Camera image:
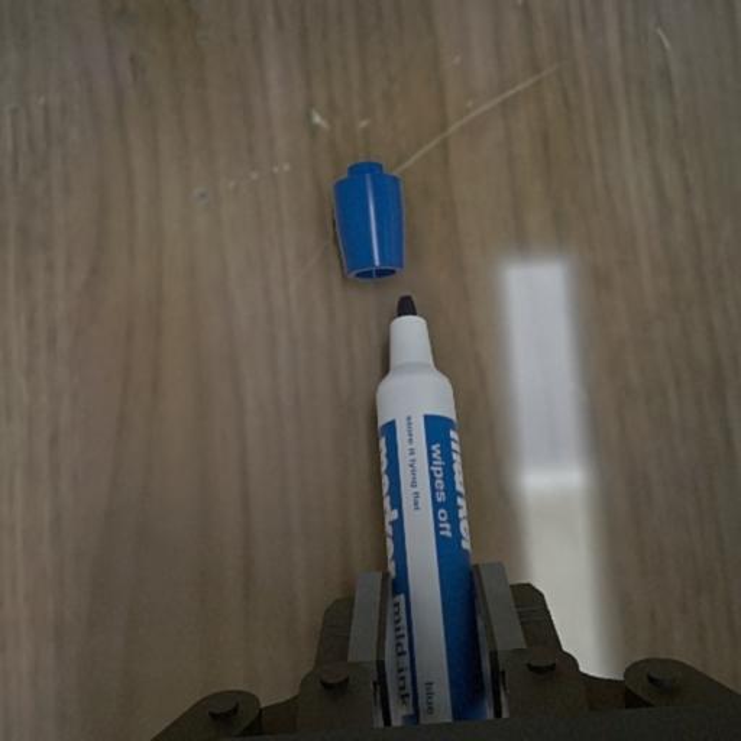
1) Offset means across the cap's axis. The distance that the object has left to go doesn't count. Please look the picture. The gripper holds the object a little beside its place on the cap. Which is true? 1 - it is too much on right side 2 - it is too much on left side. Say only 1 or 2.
1
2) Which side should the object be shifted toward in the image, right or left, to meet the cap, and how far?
Left, 6 mm
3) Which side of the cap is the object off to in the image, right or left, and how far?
Right, 6 mm
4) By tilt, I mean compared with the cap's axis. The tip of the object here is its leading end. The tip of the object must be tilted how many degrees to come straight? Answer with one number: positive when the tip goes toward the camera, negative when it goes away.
+18°
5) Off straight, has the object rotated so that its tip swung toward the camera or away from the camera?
Away from the camera
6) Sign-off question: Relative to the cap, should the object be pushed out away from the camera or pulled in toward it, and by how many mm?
Out away from the camera, 5 mm
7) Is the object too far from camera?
No
